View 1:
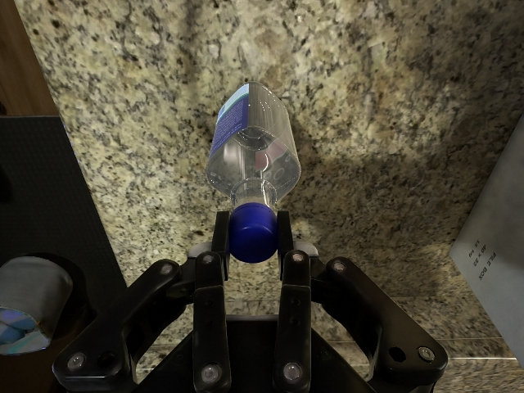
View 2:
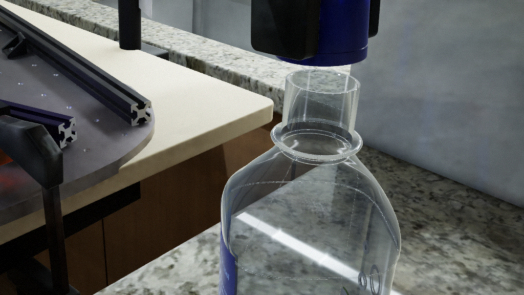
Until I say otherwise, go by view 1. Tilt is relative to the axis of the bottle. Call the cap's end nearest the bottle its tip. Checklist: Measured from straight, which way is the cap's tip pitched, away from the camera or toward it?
The tip is pitched 5° away from the camera.
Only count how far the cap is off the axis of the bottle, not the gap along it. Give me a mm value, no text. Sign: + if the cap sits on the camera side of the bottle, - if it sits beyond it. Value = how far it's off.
2
